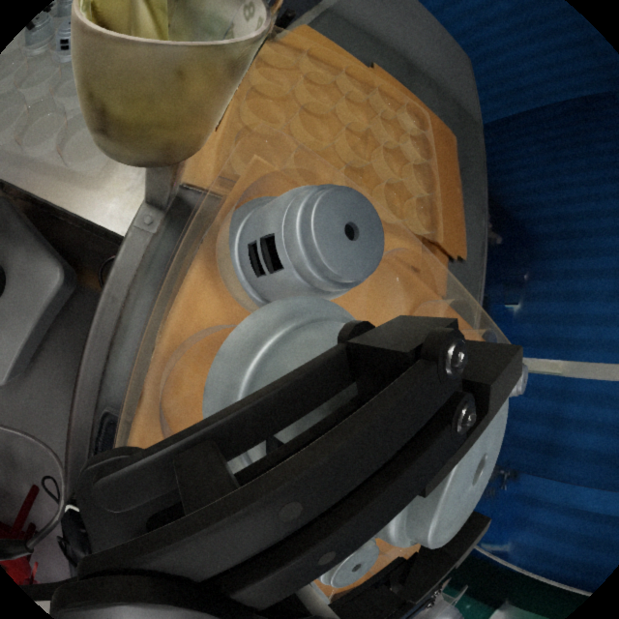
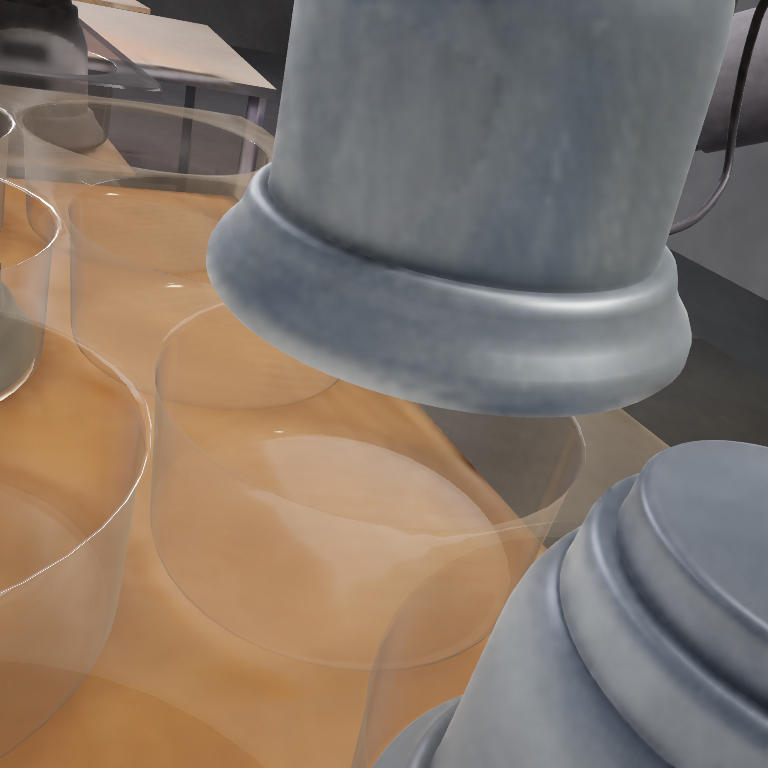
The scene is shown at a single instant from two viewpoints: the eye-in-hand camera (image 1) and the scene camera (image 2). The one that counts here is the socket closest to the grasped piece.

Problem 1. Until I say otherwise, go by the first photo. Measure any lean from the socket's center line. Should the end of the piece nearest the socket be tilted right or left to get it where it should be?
right
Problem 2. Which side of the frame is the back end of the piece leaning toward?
Right
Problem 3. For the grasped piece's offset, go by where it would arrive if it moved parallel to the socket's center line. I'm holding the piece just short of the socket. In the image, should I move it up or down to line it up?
down
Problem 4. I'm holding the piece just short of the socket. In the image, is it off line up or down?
up
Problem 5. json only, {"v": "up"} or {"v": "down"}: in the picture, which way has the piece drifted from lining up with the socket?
{"v": "up"}
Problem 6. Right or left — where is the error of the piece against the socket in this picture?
Right
